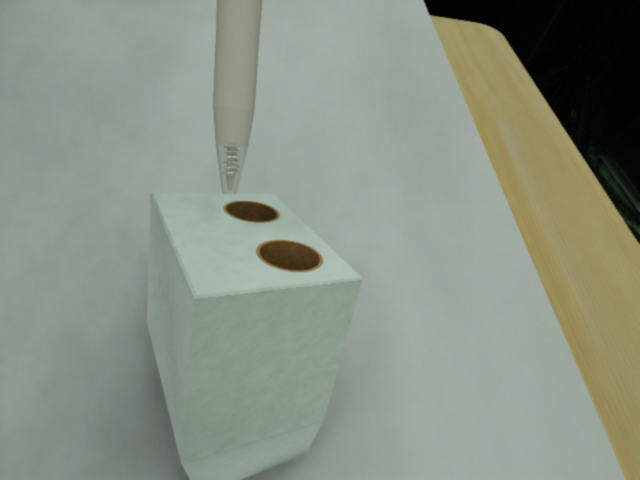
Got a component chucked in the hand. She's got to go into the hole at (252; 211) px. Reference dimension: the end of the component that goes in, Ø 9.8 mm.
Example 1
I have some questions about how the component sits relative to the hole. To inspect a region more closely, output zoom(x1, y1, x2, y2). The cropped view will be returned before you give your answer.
zoom(100, 30, 320, 250)
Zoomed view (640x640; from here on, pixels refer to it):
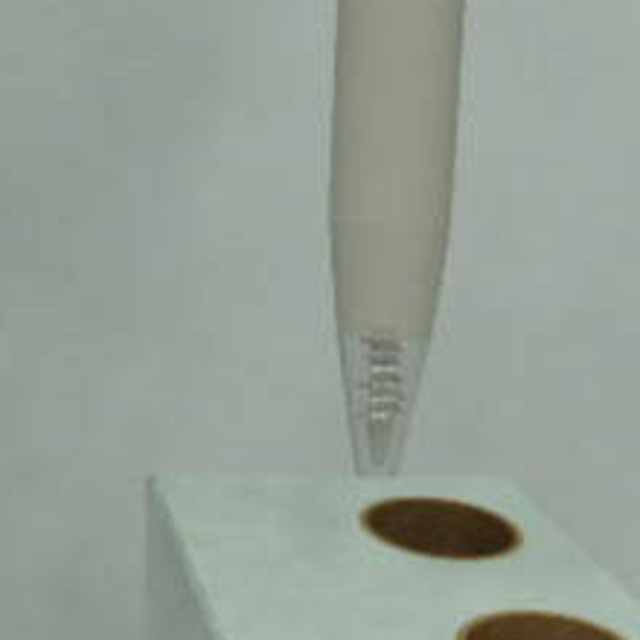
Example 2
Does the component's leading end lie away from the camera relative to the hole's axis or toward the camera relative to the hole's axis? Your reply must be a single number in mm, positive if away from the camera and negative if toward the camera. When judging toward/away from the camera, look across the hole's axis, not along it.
-7.9
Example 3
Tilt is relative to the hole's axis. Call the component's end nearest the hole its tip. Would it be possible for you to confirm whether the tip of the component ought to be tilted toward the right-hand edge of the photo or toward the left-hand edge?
It ought to be tilted toward the left-hand edge.
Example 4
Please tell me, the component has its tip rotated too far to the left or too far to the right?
Too far to the right.
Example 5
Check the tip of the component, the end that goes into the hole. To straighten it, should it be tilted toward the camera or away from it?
Away from it
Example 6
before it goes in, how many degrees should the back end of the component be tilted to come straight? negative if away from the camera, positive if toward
+9°
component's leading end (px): (376, 478)
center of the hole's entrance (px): (442, 527)
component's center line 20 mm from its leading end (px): (388, 240)
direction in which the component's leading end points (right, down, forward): [-0.11, 0.96, 0.27]
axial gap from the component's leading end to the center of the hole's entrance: 6.8 mm
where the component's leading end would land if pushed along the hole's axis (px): (369, 550)
